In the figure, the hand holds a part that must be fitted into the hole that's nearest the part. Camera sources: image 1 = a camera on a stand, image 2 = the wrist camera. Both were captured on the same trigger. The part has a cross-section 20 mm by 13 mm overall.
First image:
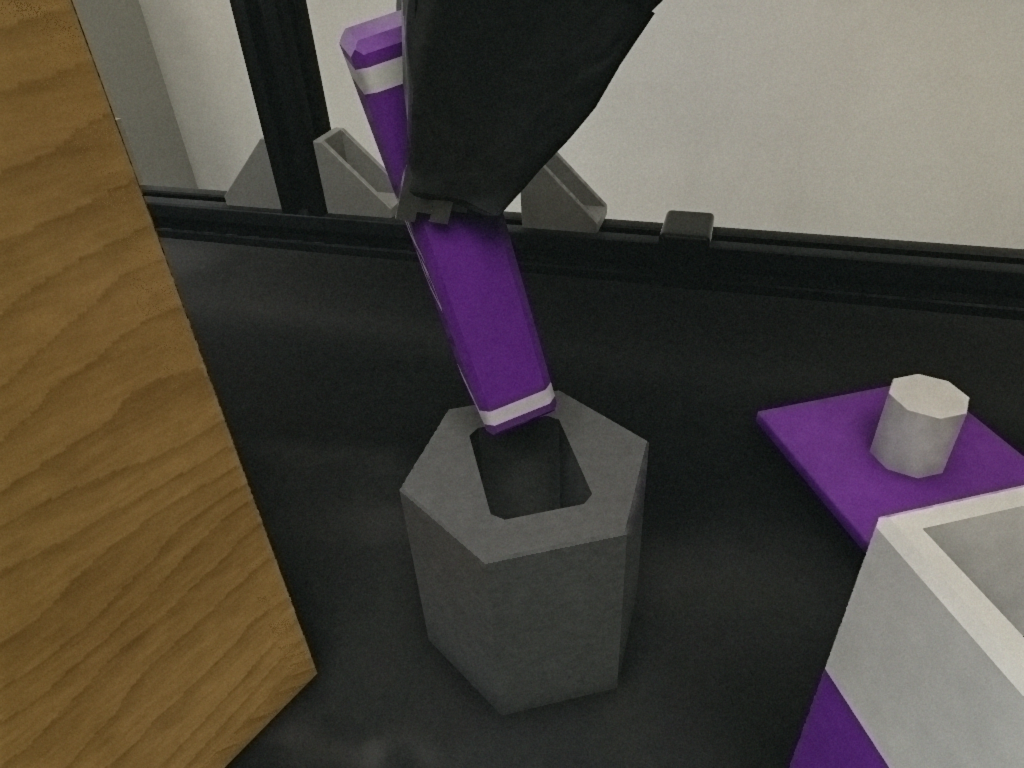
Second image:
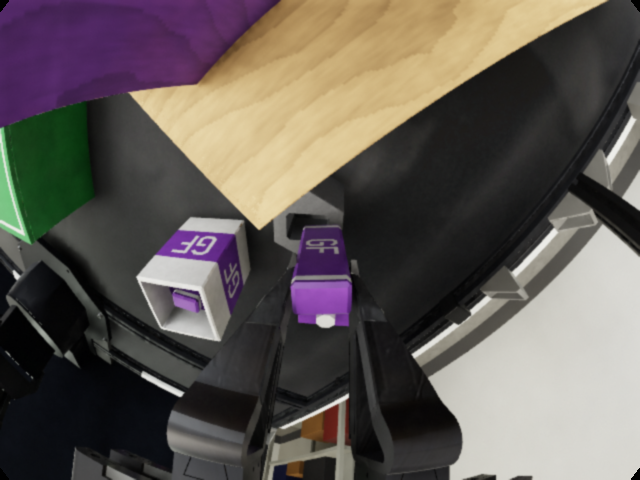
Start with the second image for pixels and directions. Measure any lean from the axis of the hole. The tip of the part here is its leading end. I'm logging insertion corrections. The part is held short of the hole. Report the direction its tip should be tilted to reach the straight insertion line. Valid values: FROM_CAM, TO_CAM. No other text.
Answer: TO_CAM

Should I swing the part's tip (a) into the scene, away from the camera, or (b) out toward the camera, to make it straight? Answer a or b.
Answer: b

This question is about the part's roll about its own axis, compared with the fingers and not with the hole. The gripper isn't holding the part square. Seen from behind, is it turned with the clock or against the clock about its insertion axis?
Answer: It's turned against the clock.

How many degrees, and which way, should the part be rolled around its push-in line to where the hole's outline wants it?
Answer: 5° clockwise.

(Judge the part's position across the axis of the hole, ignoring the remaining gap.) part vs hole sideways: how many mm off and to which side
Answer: 9 mm, right

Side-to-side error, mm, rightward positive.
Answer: 9 mm

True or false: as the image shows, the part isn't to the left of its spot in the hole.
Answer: True

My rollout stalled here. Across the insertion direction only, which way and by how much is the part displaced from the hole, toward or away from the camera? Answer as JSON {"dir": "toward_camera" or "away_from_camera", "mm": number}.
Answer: {"dir": "toward_camera", "mm": 2}

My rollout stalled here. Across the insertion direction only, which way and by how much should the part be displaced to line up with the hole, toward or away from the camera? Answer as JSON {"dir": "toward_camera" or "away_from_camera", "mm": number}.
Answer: {"dir": "away_from_camera", "mm": 2}

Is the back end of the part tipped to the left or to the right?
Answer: right

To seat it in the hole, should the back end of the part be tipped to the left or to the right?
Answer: left

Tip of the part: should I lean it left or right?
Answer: Right.
